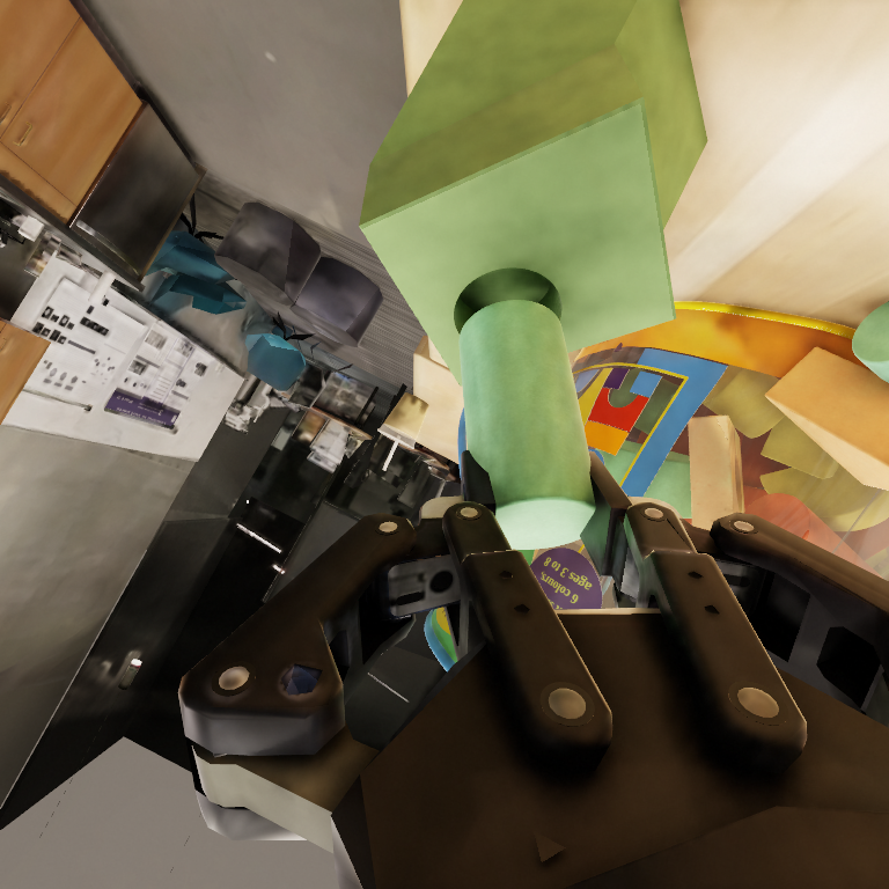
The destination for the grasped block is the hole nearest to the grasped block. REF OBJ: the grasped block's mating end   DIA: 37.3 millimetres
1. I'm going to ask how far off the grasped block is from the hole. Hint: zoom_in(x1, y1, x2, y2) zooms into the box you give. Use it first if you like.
zoom_in(290, 140, 730, 580)
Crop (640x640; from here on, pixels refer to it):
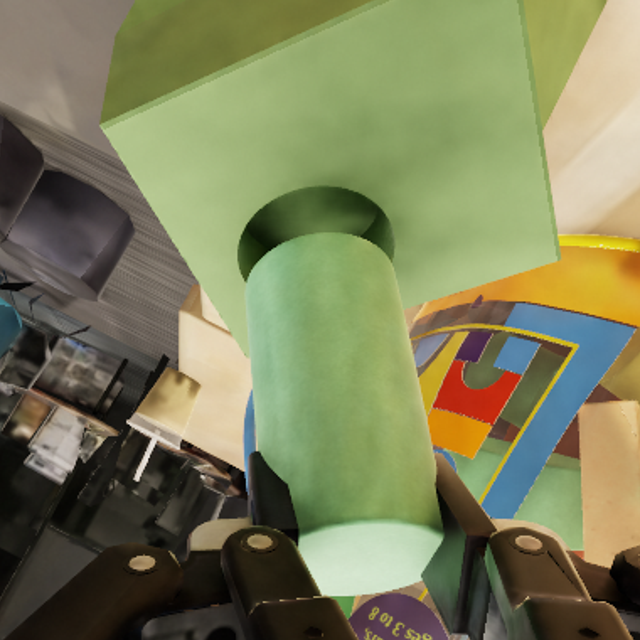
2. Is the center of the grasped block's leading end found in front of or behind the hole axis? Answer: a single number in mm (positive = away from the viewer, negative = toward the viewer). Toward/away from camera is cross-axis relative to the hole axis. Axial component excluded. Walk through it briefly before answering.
Leading end at (319, 287), hole at (315, 254)
Gap along the axis ≈ 11.7 mm
Pushed straight in, it lands at (315, 256)
Its miss has a component of 2.2 px away from the viewer
Scale that way ≈ 3.09 px/mm
Offset = 2.2 / 3.09 = 0.7 mm
=> +0.7
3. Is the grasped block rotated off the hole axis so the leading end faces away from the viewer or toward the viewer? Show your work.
If it were straight, the grasped block would be seen about 42° from end-on
It's seen about 47° from end-on
Its rear end leans 47 - 42 = 5° away from the viewer, so its leading end points toward the viewer
=> toward
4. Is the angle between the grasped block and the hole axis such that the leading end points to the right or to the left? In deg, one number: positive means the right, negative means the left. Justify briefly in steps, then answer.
Leading end at (319, 287)
50 mm back along its center line: (341, 461)
If it were straight, that would be at (336, 449)
The difference has a component of 3.6 px to the right
At about 4.8 px/mm, that's 3.6 / 4.8 = 0.8 mm
Its rear end leans asin(0.8 / 50) = 1° that way, so its leading end points to the left
=> -1
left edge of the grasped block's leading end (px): (244, 298)
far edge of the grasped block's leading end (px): (324, 335)
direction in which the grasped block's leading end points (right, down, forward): [-0.03, -0.85, 0.53]
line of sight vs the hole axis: 39°
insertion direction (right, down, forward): [0.00, -0.79, 0.61]
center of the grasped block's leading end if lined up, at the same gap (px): (318, 285)
